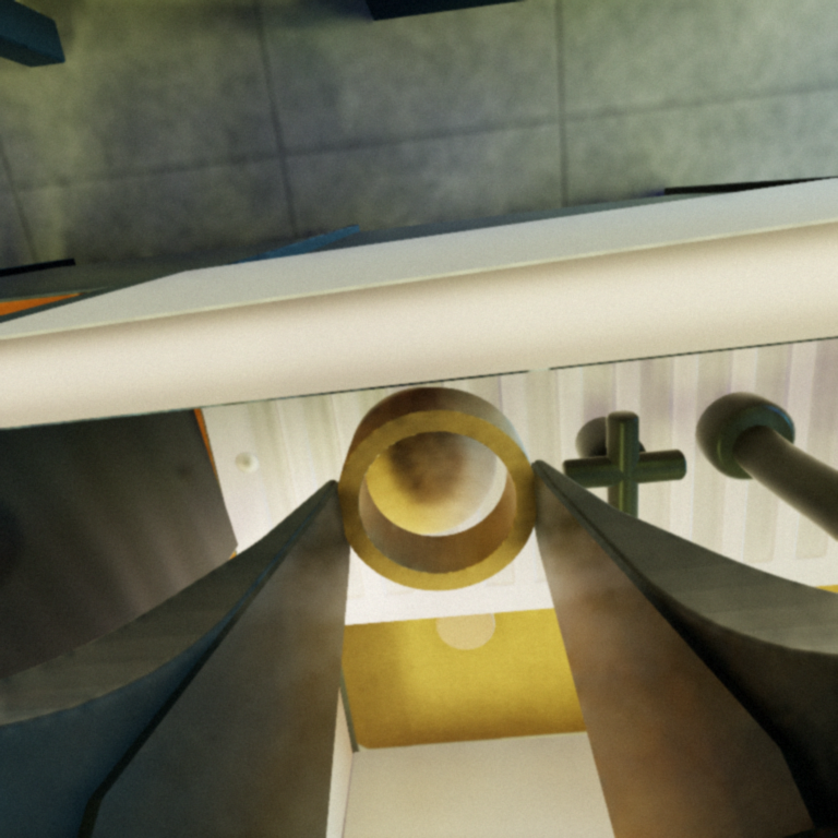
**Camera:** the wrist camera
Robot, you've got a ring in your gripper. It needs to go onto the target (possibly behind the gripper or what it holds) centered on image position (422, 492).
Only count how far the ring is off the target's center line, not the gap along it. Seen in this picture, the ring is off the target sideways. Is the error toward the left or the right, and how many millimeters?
Toward the right, 3.3 mm
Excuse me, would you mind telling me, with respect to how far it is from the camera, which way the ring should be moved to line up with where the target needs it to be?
Farther from the camera
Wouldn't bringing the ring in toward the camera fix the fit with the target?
No
